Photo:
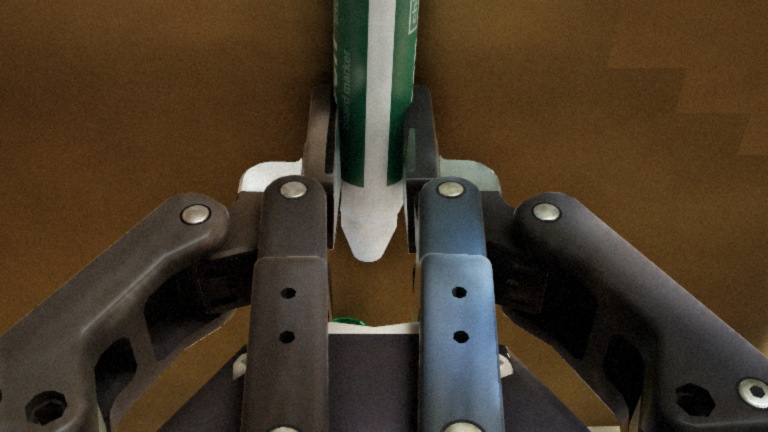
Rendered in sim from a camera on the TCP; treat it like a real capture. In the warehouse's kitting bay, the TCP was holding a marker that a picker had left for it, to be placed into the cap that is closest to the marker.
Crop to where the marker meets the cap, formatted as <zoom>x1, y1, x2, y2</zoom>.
<zoom>190, 42, 580, 432</zoom>
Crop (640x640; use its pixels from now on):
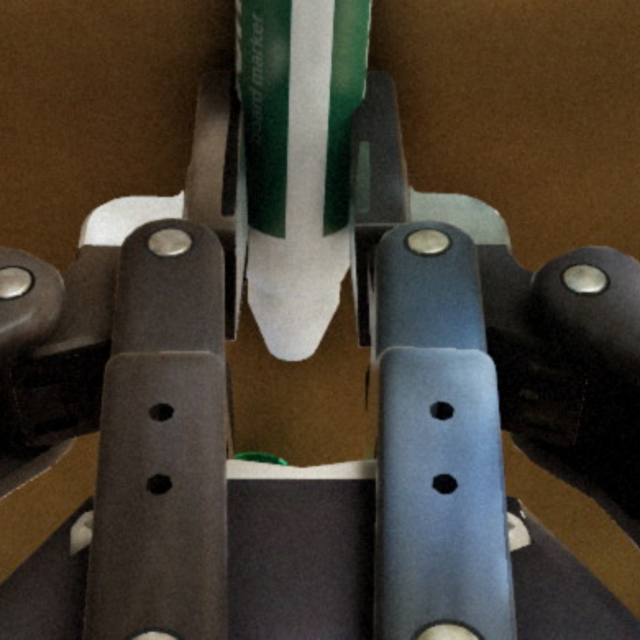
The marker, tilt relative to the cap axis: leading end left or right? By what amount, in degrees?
Left, 1°
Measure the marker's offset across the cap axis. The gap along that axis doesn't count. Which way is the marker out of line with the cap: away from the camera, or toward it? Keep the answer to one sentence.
It is out of line away from the camera.
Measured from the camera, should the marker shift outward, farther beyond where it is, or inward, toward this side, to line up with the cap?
Inward
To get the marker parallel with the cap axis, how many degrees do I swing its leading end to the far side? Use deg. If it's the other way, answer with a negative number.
-1
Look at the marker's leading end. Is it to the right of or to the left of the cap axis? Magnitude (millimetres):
Right, 6 mm
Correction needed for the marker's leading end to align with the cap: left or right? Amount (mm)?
Left, 6 mm
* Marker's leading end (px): (291, 344)
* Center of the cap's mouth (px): (253, 484)
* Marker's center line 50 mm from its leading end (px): (301, 76)
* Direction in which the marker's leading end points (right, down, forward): [-0.04, 0.77, 0.64]
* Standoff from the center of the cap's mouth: 31 mm
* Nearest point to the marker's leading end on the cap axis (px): (252, 352)
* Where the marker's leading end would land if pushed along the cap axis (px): (289, 475)
